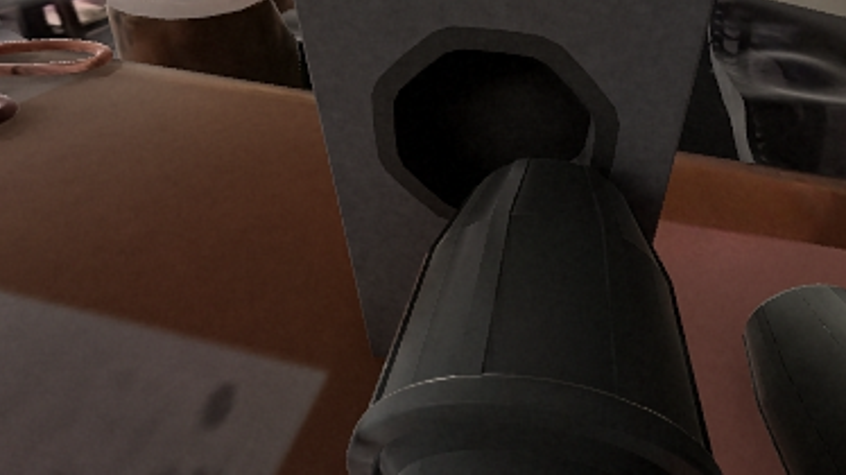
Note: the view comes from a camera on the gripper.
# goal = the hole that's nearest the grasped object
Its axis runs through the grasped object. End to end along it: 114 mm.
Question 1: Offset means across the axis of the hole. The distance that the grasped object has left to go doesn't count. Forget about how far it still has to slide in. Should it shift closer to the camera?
Yes

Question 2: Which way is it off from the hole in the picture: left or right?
Right

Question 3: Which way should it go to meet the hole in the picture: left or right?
Left

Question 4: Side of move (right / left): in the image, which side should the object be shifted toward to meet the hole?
Left
